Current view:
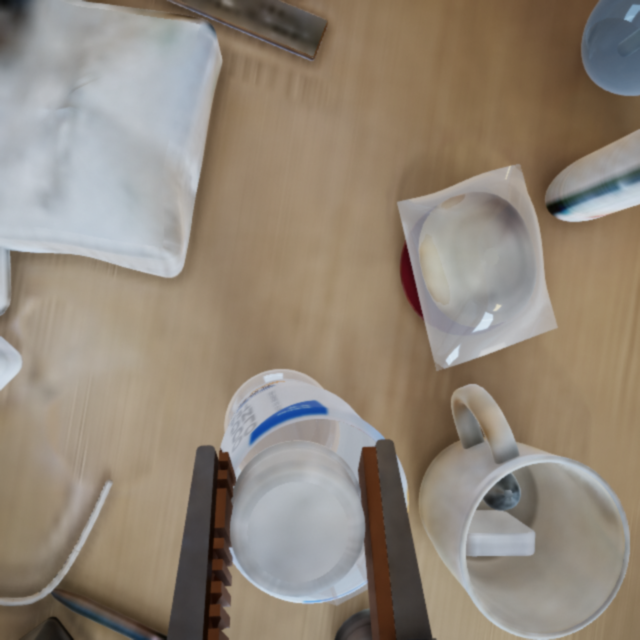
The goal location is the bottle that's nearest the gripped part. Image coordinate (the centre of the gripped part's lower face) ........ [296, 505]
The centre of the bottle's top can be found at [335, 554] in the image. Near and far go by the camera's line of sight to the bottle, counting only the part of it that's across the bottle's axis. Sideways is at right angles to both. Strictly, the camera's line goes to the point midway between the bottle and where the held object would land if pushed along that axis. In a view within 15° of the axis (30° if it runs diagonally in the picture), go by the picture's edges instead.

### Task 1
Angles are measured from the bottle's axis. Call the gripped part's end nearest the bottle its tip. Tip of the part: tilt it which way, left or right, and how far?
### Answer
5° to the left

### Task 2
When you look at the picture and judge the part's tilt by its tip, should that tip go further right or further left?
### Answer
The tip should go further left.

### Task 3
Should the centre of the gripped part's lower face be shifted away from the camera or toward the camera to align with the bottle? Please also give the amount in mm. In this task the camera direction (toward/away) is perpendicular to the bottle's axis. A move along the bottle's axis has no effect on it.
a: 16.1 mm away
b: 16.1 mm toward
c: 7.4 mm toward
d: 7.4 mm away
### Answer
a

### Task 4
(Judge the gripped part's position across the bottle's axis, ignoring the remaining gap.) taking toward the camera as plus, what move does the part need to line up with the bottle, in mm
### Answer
-16.1 mm

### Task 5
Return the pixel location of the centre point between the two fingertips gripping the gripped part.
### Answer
[296, 459]

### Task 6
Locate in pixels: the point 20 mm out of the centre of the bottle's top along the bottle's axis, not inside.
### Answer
[350, 592]

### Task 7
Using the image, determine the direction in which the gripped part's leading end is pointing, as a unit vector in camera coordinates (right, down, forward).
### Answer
[-0.06, 0.00, 1.00]

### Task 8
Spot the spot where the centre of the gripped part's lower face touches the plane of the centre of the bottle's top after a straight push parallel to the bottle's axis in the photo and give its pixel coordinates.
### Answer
[295, 499]
